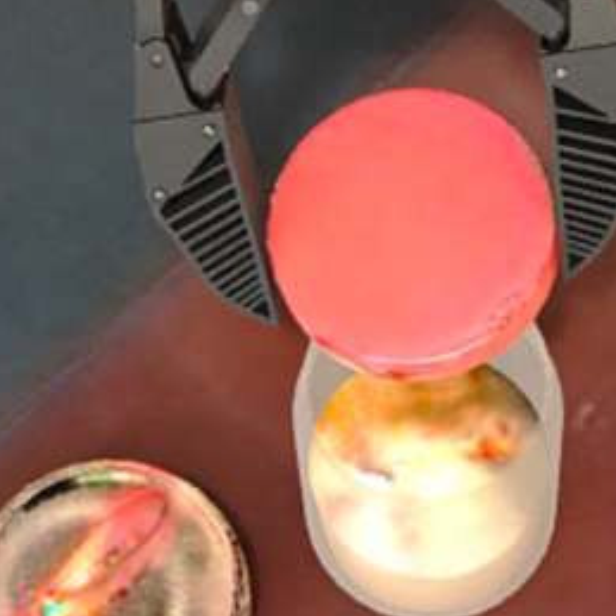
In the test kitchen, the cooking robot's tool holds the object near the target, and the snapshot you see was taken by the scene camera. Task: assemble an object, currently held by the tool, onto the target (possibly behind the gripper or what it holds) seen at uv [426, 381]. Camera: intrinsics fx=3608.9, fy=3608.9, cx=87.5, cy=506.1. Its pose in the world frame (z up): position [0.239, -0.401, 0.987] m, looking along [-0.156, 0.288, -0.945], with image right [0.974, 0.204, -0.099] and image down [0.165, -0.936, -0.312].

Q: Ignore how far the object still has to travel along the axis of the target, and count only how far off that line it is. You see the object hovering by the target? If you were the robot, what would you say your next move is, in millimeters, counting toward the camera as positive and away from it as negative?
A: +25.8 mm
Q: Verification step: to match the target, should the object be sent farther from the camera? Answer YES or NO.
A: NO
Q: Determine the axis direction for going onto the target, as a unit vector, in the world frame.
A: [0.00, 0.00, -1.00]
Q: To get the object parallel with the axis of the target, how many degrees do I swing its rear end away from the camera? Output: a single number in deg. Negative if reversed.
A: 7
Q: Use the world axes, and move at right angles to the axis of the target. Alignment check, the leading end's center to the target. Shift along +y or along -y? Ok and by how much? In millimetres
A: -y, 25.0 mm
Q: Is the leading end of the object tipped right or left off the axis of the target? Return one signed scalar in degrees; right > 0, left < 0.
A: 5
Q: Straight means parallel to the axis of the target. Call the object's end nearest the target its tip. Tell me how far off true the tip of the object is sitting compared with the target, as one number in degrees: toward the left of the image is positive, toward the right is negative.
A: -5°
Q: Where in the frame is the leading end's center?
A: (416, 241)
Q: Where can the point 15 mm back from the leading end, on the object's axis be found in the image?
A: (410, 226)
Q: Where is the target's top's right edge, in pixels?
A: (552, 376)
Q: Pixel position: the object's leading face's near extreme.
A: (422, 381)
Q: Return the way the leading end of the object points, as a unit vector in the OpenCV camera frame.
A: [0.19, 0.19, 0.96]
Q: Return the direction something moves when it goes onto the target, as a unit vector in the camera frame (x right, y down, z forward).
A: [0.10, 0.31, 0.94]
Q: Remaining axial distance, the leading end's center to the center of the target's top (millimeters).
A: 31.6 mm
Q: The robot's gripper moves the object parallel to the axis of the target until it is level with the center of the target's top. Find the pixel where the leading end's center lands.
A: (418, 288)
